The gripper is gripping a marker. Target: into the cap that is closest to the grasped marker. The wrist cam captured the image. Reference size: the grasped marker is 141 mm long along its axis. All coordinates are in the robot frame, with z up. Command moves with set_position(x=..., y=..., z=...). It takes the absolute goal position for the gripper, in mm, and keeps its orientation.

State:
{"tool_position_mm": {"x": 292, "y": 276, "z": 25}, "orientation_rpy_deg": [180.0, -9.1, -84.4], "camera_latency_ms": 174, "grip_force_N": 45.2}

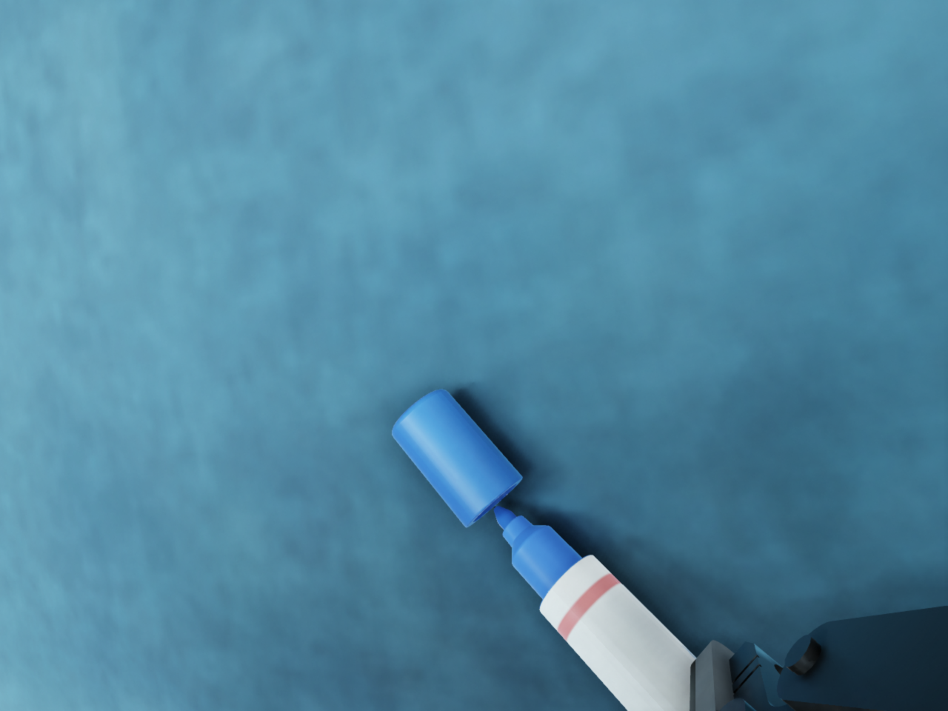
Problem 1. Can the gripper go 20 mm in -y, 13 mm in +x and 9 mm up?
set_position(x=305, y=256, z=34)
